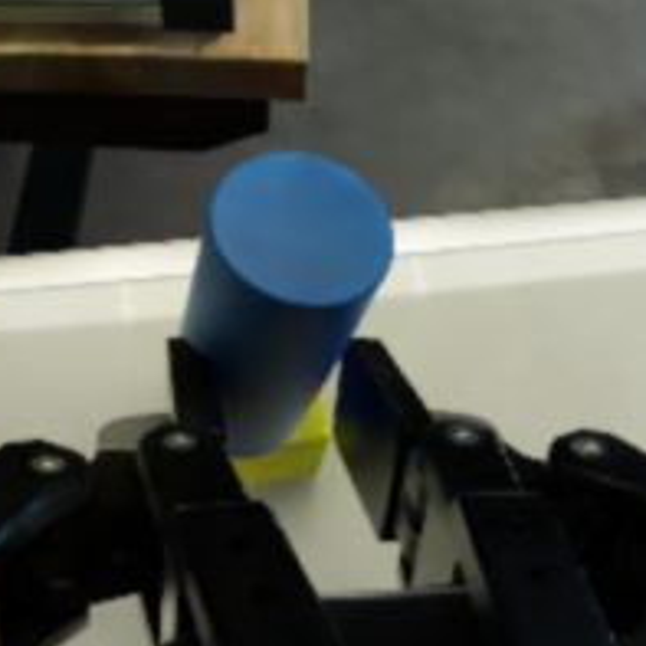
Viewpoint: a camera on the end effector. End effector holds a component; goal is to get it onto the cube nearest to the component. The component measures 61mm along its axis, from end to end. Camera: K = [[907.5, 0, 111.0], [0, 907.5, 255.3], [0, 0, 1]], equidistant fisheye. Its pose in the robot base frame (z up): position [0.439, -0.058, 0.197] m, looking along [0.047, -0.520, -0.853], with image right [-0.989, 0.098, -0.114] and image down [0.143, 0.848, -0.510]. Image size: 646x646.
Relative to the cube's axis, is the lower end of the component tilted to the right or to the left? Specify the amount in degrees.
left, 10 degrees
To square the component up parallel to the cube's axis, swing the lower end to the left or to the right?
right
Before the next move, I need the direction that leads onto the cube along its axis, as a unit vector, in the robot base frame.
[0.00, 0.00, -1.00]
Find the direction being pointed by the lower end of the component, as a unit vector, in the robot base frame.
[0.18, 0.03, -0.98]
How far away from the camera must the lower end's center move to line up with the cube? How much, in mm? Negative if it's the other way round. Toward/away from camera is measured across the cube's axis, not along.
4
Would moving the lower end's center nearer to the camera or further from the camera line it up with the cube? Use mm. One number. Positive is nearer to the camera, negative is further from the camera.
-4
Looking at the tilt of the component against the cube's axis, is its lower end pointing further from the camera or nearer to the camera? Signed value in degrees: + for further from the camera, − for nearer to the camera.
-4
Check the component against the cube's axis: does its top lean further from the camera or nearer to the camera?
further
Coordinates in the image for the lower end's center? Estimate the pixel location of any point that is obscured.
(237,393)
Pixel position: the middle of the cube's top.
(257,387)
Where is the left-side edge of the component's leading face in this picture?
(167,383)
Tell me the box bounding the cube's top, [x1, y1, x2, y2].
[184, 321, 333, 458]
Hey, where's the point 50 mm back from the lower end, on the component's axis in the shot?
(293,263)
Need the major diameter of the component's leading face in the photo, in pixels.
141 px
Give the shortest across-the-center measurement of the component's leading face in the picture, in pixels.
126 px
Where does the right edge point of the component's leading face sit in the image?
(307,401)
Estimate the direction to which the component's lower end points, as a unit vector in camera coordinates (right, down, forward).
[-0.06, 0.55, 0.83]
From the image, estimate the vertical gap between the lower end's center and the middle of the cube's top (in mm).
6 mm
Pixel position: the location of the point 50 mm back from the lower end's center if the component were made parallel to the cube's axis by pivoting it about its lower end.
(240,276)
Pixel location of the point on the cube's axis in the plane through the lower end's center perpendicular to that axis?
(258,377)
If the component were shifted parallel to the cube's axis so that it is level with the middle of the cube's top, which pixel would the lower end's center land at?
(237,403)
